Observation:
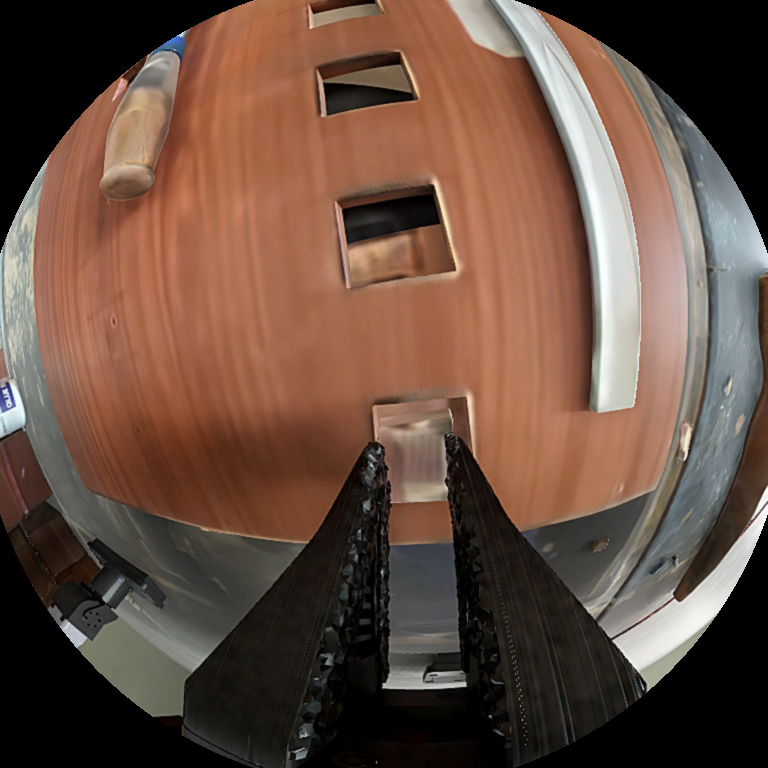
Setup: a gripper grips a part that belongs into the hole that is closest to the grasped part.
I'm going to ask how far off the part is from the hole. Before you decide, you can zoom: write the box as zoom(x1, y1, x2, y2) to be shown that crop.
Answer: zoom(320, 330, 530, 540)
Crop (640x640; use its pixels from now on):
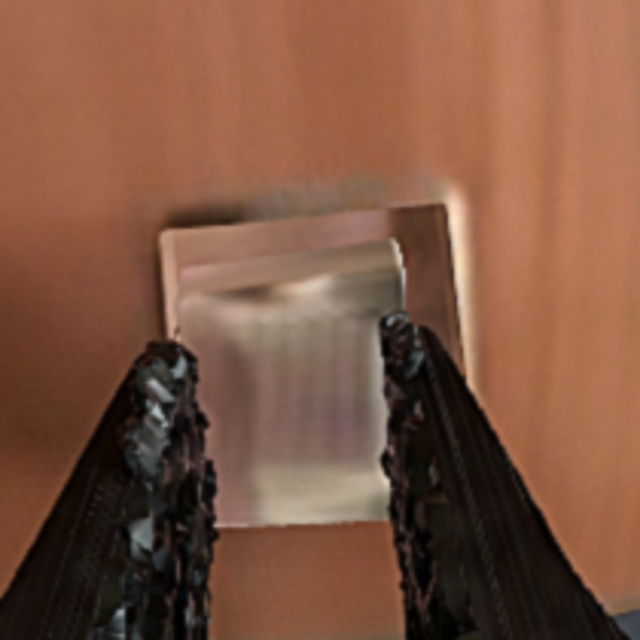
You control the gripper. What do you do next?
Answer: Swing the part's tail end 8.4 degrees toward the camera, pivoting on its leading end. Move the part 2.1 mm right. Then slide it straight in.
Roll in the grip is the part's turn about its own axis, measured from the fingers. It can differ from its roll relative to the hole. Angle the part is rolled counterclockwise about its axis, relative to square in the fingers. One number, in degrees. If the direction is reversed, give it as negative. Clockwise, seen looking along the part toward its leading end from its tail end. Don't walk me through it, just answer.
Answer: -0.8
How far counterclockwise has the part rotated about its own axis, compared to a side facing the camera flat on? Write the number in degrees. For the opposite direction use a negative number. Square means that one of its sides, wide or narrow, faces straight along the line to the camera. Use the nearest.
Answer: +4.0
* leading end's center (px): (293, 379)
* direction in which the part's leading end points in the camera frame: [0.09, -0.42, 0.90]
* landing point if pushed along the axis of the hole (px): (292, 329)
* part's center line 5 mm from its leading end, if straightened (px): (294, 405)
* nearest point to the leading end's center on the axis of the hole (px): (314, 387)
